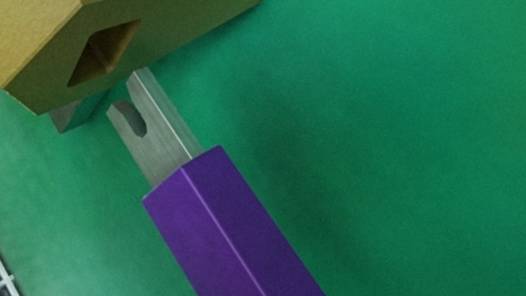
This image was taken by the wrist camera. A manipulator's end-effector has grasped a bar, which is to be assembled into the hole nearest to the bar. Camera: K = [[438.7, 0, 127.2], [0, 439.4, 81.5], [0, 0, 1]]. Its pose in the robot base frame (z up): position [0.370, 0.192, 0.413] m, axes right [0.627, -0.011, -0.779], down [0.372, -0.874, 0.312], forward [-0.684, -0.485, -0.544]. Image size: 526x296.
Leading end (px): (125, 90)
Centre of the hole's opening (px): (102, 54)
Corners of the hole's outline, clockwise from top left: (90, 33), (144, 17), (111, 71), (65, 89)
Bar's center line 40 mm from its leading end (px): (233, 257)
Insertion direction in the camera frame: [-0.53, -0.80, 0.30]
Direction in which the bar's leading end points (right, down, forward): [-0.52, -0.79, 0.31]
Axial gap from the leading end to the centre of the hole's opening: 10 mm
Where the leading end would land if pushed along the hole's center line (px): (101, 54)

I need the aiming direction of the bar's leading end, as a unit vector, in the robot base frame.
[-0.83, 0.55, -0.01]

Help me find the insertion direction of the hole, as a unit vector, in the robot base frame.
[-0.83, 0.56, 0.00]

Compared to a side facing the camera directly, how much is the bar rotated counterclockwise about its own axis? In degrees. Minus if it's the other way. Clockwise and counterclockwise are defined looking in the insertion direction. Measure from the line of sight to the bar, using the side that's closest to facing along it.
-35
